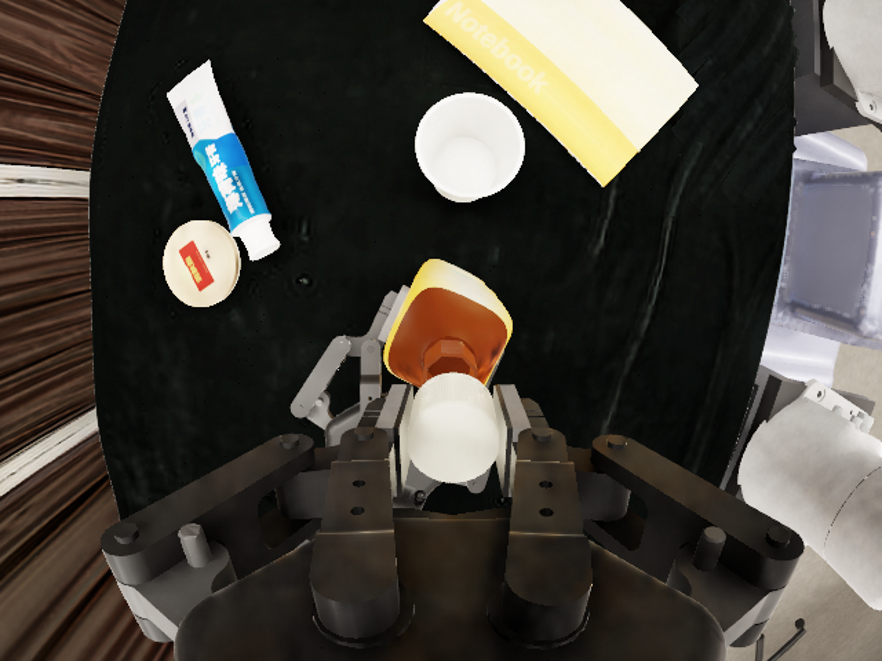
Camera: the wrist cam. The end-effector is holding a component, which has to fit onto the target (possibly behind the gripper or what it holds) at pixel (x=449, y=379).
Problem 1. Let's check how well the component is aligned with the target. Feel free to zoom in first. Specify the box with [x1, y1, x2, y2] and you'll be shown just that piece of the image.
[370, 320, 530, 480]
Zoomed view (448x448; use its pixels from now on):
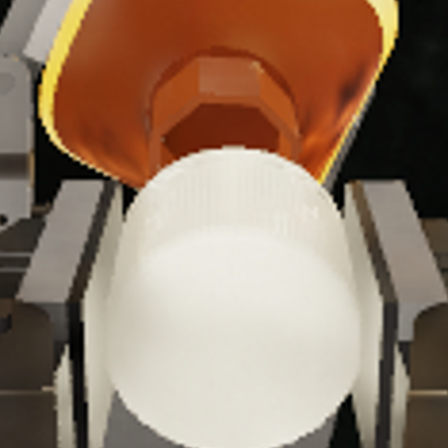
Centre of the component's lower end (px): x=233, y=254
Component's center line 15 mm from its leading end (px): x=233, y=307
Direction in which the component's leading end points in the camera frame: [0.02, -0.24, 0.97]
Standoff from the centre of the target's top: 25.3 mm
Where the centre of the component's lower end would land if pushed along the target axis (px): x=228, y=187
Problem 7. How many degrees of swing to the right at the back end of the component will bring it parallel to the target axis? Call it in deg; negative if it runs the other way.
+1
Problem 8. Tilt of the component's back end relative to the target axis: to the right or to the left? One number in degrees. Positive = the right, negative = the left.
-1
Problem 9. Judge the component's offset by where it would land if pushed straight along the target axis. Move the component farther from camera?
No
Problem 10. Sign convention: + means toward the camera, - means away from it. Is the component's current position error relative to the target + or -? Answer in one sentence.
The error is -.
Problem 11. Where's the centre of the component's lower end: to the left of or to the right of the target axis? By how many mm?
0.5 mm right
